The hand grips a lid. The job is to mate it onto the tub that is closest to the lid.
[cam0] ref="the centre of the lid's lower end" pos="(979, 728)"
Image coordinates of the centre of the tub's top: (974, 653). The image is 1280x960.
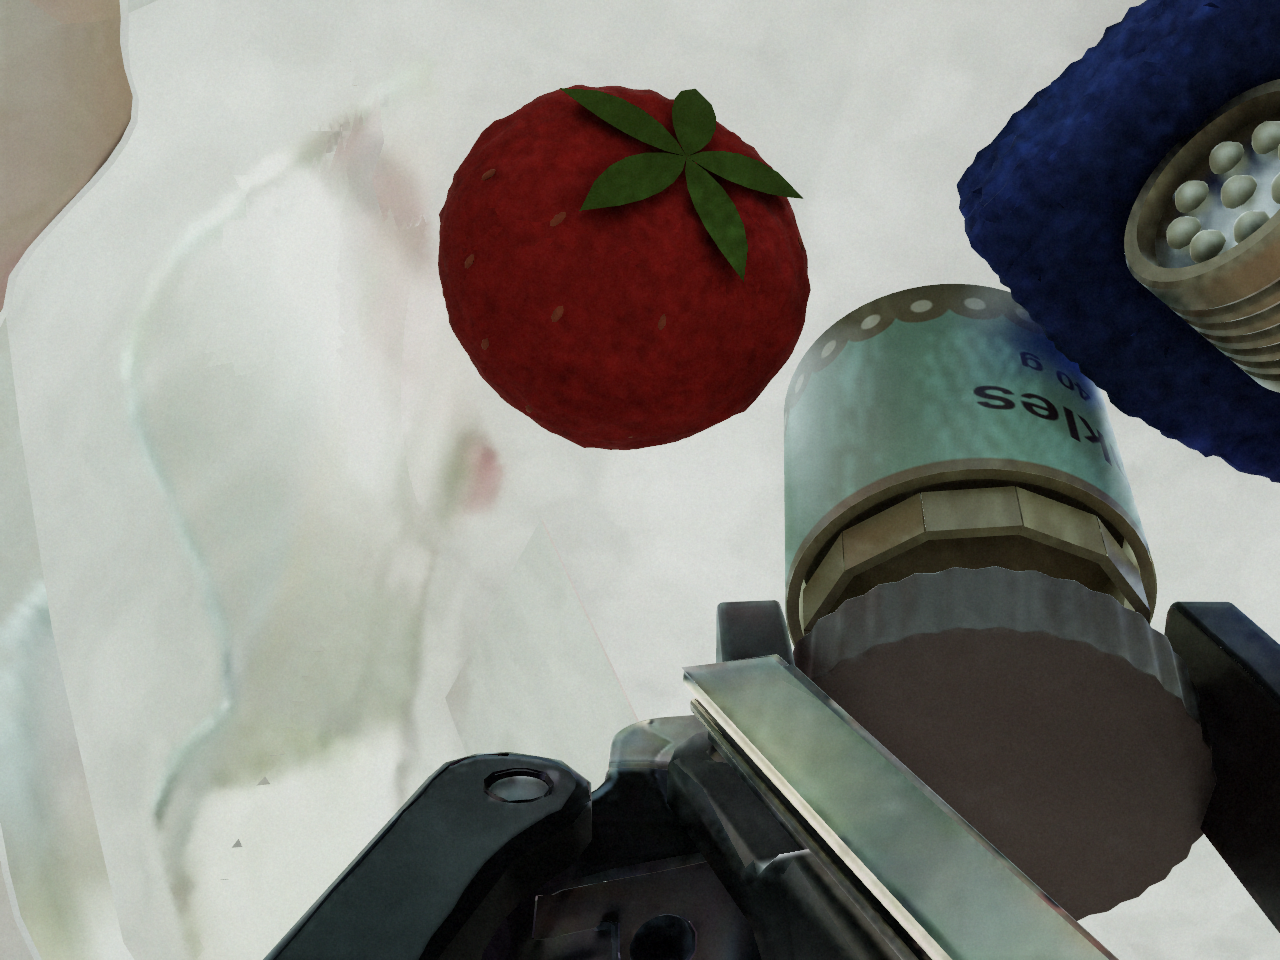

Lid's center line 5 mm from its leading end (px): (980, 760)
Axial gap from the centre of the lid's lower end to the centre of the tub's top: 14 mm
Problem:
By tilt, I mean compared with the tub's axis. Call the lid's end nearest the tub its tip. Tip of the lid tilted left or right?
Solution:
Right
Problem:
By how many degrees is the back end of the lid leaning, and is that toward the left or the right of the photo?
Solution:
3°, toward the left.
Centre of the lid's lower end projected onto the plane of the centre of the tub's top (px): (966, 643)
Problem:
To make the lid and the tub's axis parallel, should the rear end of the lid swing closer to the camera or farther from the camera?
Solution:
Farther
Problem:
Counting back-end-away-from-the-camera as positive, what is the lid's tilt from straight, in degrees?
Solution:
-5 degrees
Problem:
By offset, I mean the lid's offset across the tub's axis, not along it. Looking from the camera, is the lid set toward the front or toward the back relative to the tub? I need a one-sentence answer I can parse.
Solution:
It is set toward the front.
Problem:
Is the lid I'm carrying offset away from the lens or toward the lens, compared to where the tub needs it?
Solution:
It's offset toward the lens.
